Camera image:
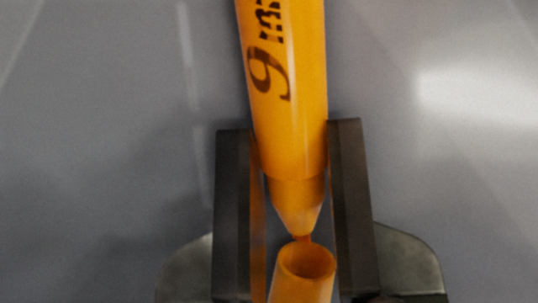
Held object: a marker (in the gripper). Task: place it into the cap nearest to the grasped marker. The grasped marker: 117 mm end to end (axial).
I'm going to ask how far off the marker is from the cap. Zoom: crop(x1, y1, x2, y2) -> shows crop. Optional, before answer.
crop(220, 120, 400, 300)
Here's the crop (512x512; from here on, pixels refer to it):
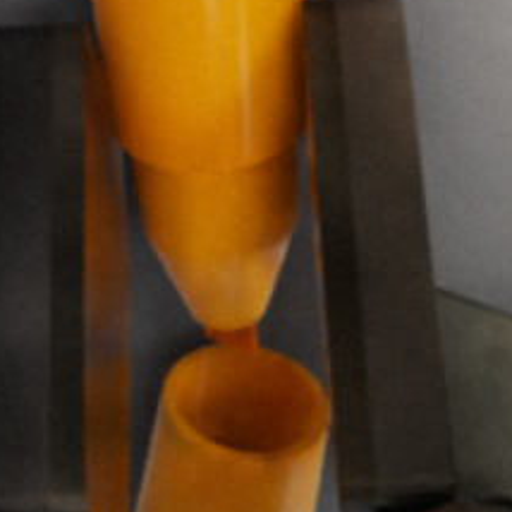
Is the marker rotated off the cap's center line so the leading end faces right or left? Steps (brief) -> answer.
Leading end at (238, 347)
30 mm back along its center line: (213, 75)
If it were straight, that would be at (288, 72)
The difference has a component of 72.5 px left
At about 12.2 px/mm, that's 72.5 / 12.2 = 5.9 mm
Its rear end leans asin(5.9 / 30) = 11° that way, so its leading end points right
So: Right
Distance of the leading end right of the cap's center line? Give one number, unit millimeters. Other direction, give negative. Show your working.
Leading end at (238, 347), cap at (246, 399)
Gap along the axis ≈ 5.8 mm
Pushed straight in, it lands at (230, 394)
Its miss has a component of 16.9 px left
Scale that way ≈ 10.59 px/mm
Offset = 16.9 / 10.59 = 1.6 mm
So: -1.6
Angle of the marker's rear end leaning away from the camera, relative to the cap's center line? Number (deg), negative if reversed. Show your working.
If it were straight, the marker would be seen about 49° from end-on
It's seen about 47° from end-on
Its rear end leans 49 - 47 = 2° toward the camera, so its leading end points away from the camera
So: -2
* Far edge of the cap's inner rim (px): (254, 352)
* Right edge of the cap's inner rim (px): (318, 414)
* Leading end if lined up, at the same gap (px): (255, 353)
